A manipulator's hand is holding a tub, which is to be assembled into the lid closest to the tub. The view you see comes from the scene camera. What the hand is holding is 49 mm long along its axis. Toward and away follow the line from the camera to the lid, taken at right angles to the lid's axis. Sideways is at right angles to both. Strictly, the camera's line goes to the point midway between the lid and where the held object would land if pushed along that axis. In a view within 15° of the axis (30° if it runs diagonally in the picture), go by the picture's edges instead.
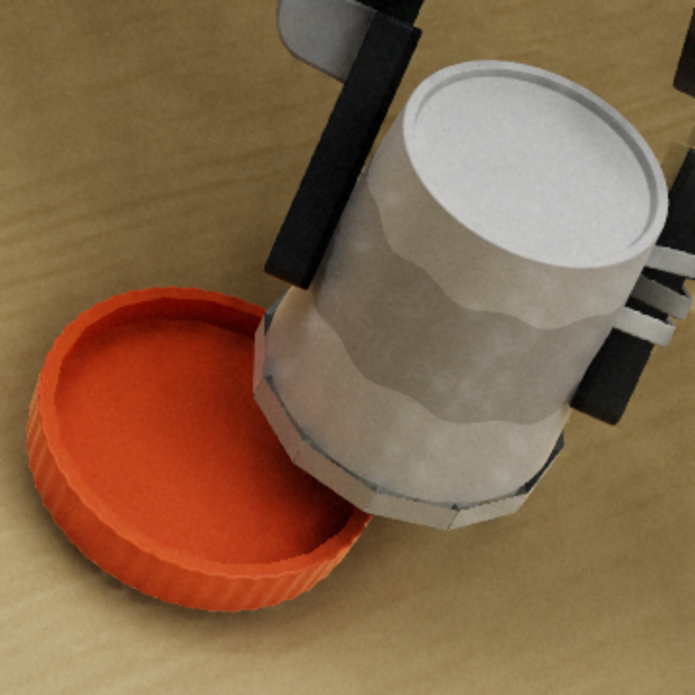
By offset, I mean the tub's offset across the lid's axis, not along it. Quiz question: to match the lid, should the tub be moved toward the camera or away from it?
Toward it

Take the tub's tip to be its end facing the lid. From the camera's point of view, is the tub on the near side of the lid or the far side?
The far side.

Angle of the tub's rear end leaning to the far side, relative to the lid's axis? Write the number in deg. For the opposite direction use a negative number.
1

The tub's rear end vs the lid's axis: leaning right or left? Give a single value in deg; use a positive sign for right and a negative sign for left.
-1

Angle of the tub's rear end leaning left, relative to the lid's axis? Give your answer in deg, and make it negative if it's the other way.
1

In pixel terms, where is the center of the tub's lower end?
(403, 399)

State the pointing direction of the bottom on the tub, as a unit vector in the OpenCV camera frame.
[-0.26, 0.63, 0.73]

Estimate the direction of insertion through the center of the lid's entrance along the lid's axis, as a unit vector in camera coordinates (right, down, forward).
[-0.27, 0.61, 0.75]

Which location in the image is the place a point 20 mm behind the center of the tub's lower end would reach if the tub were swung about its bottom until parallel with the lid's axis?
(455, 311)

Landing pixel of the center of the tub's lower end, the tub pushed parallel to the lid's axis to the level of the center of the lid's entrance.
(372, 449)

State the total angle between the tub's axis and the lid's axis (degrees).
2 degrees
